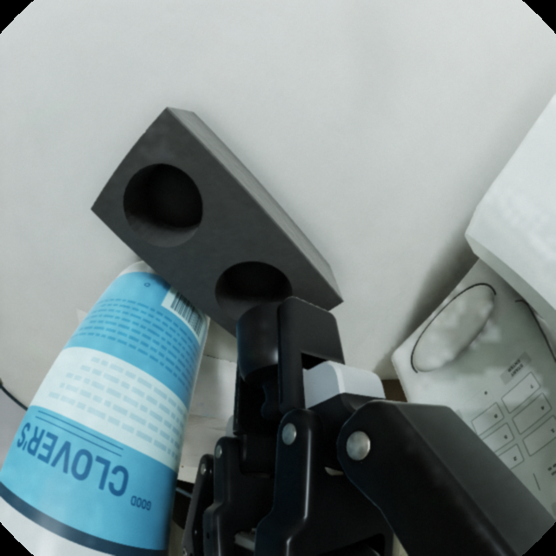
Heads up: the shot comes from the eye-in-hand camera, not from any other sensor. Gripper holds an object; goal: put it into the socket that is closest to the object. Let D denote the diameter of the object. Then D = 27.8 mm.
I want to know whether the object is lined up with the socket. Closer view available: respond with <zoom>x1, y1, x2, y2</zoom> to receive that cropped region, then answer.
<zoom>130, 200, 340, 410</zoom>
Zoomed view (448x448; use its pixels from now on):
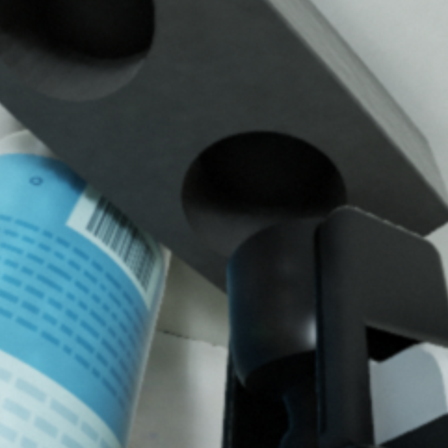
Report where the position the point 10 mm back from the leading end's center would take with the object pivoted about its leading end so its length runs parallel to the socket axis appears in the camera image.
(304, 302)
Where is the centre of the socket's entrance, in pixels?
(263, 204)
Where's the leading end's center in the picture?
(304, 261)
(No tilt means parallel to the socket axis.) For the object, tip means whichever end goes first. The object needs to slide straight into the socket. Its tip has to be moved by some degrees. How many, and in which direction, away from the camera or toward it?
14.7 degrees, away from the camera.
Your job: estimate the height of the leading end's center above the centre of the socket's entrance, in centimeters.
1.38
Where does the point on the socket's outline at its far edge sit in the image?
(263, 265)
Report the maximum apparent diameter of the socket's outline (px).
166
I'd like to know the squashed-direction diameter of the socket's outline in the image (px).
133
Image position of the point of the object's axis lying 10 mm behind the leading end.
(311, 310)
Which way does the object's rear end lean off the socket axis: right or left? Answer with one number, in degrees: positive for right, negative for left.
+7.2
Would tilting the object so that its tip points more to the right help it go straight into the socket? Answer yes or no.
yes
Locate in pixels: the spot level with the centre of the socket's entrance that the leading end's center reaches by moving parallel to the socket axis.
(303, 214)
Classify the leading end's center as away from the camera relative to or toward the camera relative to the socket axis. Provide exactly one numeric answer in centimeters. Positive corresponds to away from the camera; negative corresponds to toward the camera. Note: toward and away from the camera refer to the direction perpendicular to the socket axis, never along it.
+0.22
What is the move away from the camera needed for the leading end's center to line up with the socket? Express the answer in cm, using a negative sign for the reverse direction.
-0.22
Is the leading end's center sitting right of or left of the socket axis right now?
right
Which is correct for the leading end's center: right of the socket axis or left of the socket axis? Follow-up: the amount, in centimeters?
0.79 cm right
